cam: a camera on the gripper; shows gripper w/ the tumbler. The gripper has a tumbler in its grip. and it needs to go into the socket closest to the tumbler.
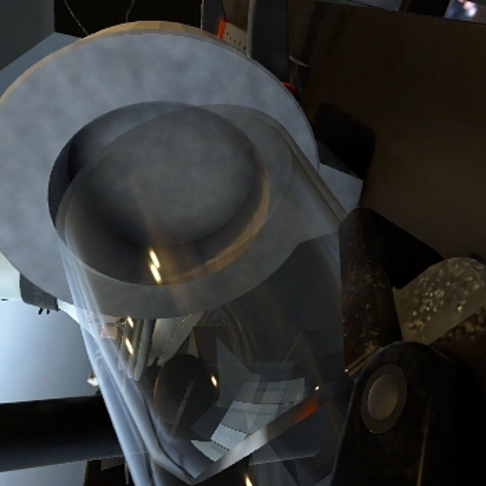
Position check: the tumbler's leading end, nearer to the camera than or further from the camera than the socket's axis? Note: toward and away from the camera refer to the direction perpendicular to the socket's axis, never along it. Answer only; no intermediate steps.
Nearer
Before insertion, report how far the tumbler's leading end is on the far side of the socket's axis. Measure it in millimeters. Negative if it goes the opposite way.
-8.2
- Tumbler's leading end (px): (194, 210)
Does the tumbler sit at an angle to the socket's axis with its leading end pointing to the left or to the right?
Left
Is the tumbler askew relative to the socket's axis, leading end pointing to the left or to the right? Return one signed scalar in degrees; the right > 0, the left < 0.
-16
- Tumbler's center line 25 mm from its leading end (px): (226, 276)
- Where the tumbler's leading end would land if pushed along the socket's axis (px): (190, 185)
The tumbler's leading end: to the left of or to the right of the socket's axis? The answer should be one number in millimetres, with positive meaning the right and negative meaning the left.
9.0
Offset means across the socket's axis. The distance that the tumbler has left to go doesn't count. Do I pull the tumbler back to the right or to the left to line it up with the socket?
left
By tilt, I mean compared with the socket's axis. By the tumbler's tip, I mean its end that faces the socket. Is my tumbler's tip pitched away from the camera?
No.
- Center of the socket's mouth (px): (167, 206)
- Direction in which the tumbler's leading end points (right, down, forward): [-0.45, -0.64, 0.62]
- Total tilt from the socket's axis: 23°
